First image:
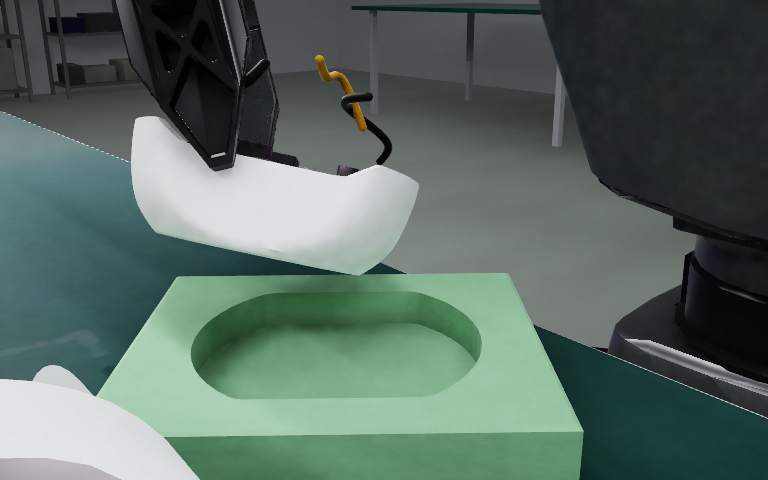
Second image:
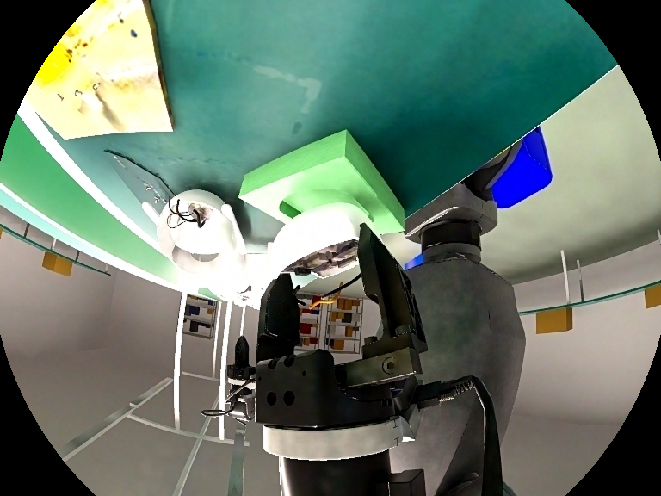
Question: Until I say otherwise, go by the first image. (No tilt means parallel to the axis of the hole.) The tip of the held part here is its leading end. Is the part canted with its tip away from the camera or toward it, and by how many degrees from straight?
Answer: Tip toward the camera, 19.0°
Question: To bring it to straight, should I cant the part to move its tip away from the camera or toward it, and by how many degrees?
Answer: Tip away from the camera, 19.0°
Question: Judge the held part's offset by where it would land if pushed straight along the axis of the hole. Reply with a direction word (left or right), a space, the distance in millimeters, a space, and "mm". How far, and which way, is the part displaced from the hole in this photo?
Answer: left 21.1 mm
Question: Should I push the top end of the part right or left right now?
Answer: Left
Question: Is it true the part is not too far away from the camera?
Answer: No
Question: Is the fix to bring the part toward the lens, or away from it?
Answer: Toward the lens, 13.4 mm.
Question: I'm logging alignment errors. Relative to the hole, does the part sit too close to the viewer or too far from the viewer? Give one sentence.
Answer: It sits too far from the viewer.
